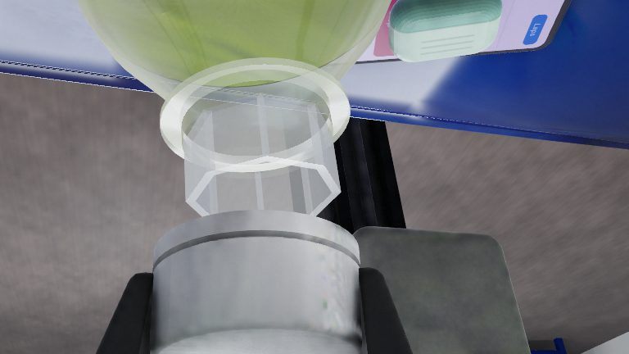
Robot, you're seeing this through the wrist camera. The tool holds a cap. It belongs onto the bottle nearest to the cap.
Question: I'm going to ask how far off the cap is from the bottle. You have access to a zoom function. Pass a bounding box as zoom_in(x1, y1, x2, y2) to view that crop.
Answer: zoom_in(50, 4, 400, 354)
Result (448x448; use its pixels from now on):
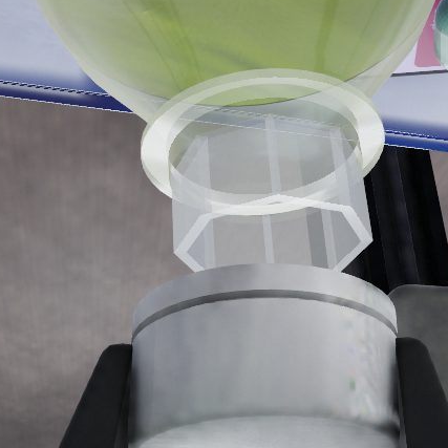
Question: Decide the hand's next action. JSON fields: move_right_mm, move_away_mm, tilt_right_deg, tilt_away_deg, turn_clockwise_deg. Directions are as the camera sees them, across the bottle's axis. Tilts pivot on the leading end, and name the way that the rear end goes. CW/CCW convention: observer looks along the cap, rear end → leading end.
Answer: {"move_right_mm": 1.8, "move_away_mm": 0.1, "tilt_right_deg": 4, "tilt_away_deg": 0, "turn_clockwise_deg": 0}
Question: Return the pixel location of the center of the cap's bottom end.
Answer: (266, 322)
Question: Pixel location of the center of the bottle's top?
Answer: (273, 246)
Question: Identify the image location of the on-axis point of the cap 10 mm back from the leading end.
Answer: (266, 404)
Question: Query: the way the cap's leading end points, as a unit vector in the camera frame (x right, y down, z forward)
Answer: [-0.04, -0.87, 0.49]
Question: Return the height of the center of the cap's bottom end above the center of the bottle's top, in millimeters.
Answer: 10
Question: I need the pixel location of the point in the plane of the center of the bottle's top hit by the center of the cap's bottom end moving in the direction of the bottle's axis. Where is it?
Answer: (259, 247)
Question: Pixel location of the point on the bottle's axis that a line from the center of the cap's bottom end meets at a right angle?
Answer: (280, 321)
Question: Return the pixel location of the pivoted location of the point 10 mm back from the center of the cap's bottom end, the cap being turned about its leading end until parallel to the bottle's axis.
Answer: (272, 403)
